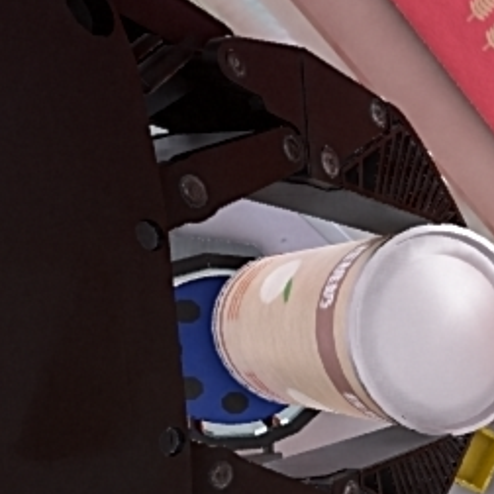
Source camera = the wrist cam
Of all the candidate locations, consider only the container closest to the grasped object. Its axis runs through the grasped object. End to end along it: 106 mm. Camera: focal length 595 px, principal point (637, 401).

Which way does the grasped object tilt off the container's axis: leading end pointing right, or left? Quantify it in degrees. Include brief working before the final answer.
Leading end at (301, 330)
50 mm back along its center line: (361, 331)
If it were straight, that would be at (325, 330)
The difference has a component of 37.2 px right
At about 3.15 px/mm, that's 37.2 / 3.15 = 11.8 mm
Its back end leans asin(11.8 / 50) = 14° that way, so its leading end points left
Answer: left, 14 deg

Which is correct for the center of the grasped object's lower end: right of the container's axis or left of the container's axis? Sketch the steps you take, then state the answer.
Leading end at (301, 330), container at (233, 354)
Gap along the axis ≈ 8.7 mm
Pushed straight in, it lands at (298, 330)
Its miss has a component of 66.2 px right
Scale that way ≈ 2.88 px/mm
Offset = 66.2 / 2.88 = 23.0 mm
Answer: right

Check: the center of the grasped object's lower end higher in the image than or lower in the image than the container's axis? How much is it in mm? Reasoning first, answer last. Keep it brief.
Leading end at (301, 330), container at (233, 354)
Gap along the axis ≈ 8.7 mm
Pushed straight in, it lands at (298, 330)
Its miss has a component of 23.4 px up in the image
Scale that way ≈ 2.48 px/mm
Offset = 23.4 / 2.48 = 9.4 mm
Answer: higher, 9.4 mm
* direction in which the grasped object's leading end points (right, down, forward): [-0.78, -0.08, 0.62]
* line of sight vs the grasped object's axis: 22 deg
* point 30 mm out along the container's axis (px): (239, 356)
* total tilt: 14 deg
